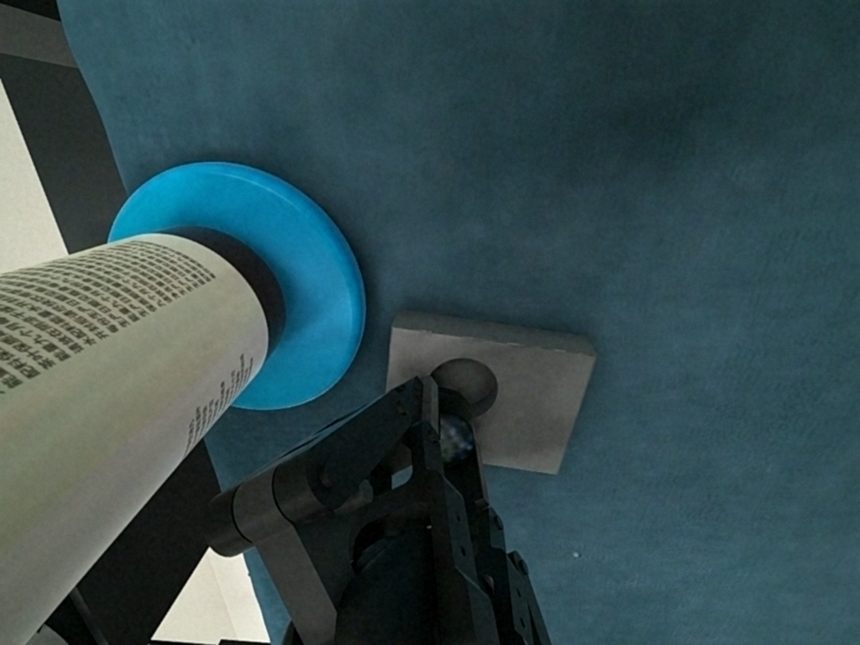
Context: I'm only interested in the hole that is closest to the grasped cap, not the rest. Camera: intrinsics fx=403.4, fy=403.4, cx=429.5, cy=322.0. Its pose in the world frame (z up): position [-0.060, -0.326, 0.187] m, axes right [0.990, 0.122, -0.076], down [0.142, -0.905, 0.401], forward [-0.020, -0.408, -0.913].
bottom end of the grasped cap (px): [438, 414]
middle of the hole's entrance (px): [461, 390]
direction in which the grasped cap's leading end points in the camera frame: [0.04, -0.42, 0.91]
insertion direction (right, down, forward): [0.08, -0.40, 0.91]
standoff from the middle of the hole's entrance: 1.5 mm
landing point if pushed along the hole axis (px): [439, 412]
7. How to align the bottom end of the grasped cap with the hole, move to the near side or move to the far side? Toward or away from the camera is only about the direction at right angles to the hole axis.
near side
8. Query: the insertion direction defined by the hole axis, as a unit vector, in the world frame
[0.00, 0.00, -1.00]
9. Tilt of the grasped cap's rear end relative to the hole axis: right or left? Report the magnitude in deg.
1.9 degrees right
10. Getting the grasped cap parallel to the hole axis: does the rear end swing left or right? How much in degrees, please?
1.9 degrees left
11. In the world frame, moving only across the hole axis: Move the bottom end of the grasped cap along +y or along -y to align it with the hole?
+y
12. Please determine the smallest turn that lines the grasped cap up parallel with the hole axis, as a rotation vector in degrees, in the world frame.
[-1, -2, 0]
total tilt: 2.1 degrees
